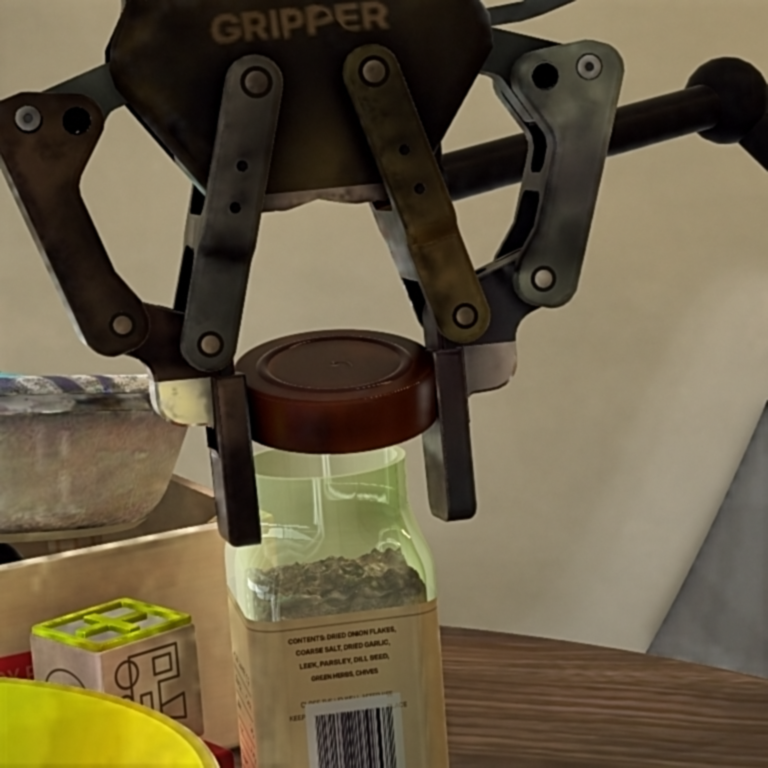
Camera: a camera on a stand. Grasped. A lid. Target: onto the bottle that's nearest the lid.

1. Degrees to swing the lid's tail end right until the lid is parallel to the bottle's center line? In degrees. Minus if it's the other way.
-1
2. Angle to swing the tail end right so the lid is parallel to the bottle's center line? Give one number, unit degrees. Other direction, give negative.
-1
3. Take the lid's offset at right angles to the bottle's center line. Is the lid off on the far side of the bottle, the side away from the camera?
No
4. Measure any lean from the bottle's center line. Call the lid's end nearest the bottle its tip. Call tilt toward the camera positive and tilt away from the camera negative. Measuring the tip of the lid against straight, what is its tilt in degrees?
-10°
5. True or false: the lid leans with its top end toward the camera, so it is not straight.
True
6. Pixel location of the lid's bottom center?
(336, 414)
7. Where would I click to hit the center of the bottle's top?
(320, 459)
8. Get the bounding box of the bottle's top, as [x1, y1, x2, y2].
[235, 439, 405, 479]
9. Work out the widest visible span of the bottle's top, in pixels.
171 px
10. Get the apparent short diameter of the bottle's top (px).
38 px
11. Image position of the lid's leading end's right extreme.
(439, 408)
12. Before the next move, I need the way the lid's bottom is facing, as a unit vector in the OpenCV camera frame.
[0.04, 0.93, 0.37]
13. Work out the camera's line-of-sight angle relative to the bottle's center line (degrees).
77°
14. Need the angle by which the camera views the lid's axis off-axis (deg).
68°
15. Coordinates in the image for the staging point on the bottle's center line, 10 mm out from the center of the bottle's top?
(316, 415)
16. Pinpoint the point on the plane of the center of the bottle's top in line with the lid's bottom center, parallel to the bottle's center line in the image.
(340, 464)
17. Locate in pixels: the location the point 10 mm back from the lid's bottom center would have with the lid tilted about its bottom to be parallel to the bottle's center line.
(333, 370)
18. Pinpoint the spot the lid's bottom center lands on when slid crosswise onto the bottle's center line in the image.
(316, 409)
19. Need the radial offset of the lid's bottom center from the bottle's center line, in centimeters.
0.8 cm
